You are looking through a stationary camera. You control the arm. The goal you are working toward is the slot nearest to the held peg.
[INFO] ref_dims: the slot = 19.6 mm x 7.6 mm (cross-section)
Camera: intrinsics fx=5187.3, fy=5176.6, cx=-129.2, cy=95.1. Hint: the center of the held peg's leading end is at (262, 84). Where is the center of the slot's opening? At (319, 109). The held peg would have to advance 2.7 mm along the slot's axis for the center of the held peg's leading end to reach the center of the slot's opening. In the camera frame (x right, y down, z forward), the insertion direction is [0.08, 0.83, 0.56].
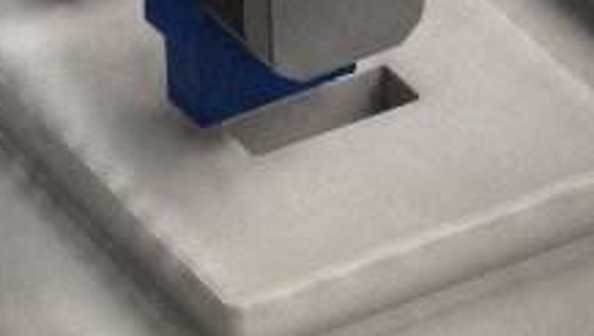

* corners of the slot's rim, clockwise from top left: (217, 121), (382, 62), (421, 97), (254, 157)
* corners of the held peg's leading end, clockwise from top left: (167, 98), (321, 41), (357, 71), (201, 128)
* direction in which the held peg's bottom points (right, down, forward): [0.07, 0.83, 0.55]
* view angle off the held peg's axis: 56.7°
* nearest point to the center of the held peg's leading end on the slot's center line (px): (318, 87)
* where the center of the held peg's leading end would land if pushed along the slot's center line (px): (263, 106)

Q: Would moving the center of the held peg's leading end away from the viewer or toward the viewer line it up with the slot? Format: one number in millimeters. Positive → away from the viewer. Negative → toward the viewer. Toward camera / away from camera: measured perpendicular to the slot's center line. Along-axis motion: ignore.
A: -0.9

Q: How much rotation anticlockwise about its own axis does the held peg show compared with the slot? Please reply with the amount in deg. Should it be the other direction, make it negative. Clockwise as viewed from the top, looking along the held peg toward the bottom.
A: 1.9

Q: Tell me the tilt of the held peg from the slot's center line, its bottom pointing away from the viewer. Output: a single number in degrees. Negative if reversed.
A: -0.6
